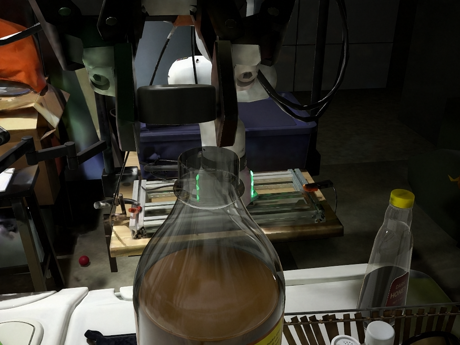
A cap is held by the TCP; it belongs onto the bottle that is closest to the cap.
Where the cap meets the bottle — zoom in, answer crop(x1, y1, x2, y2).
crop(20, 40, 240, 260)
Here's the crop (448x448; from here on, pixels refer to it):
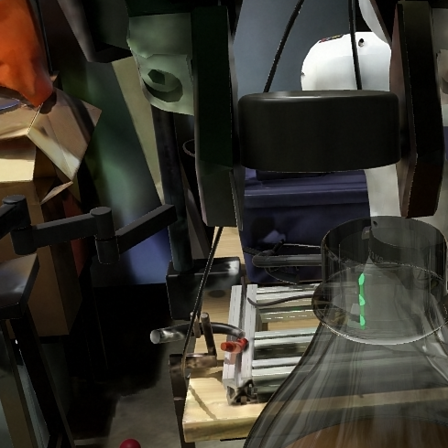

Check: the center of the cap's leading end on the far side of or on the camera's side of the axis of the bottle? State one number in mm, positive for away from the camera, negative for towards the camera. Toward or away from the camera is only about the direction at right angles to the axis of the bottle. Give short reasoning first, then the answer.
Leading end at [321, 161], bottle at [383, 238]
Gap along the axis ≈ 14.5 mm
Pushed straight on, it lands at [325, 231]
Its miss has a component of 8.5 px away from the camera
Scale that way ≈ 2.09 px/mm
Offset = 8.5 / 2.09 = 4.1 mm
So: 4.1

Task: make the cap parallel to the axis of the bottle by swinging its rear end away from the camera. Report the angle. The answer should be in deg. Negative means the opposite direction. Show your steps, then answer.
If it were straight, the cap would be seen about 71° from end-on
It's seen about 83° from end-on
Its rear end leans 83 - 71 = 12° away from the camera, so its leading end points towards the camera
So: -12

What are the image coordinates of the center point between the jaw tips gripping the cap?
[324, 199]

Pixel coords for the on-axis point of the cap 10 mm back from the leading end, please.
[319, 108]

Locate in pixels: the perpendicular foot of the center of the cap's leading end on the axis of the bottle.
[382, 167]
